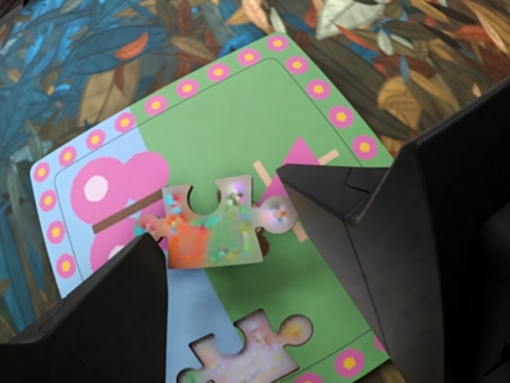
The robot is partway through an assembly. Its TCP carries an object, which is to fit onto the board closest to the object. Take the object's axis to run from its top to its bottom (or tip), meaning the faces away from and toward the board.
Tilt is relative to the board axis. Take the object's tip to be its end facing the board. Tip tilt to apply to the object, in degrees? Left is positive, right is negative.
+6°

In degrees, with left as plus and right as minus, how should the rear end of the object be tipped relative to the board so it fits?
-6°

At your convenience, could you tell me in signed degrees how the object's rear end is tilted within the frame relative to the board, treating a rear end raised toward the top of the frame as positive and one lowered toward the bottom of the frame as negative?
-7°

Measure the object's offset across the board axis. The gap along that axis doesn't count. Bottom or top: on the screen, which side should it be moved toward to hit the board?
top

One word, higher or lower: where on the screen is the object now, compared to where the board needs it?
lower
